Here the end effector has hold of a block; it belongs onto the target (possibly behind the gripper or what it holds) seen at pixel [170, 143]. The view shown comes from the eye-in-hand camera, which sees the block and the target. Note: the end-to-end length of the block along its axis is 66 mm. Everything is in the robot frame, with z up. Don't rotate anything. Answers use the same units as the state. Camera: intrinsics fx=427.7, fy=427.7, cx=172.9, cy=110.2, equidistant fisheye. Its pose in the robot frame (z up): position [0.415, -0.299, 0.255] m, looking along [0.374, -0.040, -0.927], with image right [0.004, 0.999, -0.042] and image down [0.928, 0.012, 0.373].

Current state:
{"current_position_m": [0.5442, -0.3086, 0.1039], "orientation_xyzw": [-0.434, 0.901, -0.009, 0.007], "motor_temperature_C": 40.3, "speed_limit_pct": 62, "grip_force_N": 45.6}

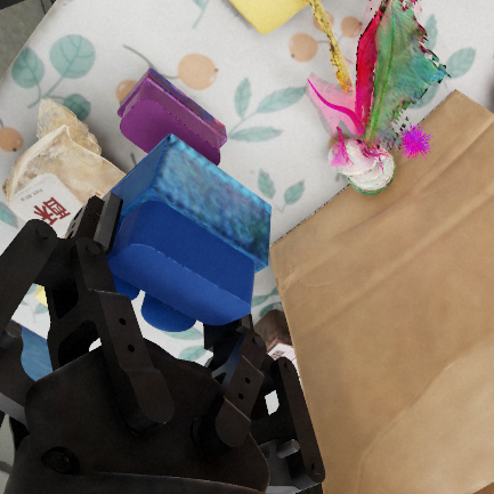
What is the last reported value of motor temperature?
40.3 C

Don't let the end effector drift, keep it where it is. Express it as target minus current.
[0.0000, 0.0000, 0.0000]

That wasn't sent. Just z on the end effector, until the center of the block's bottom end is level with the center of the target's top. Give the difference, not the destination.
[0.0000, 0.0000, -0.0341]
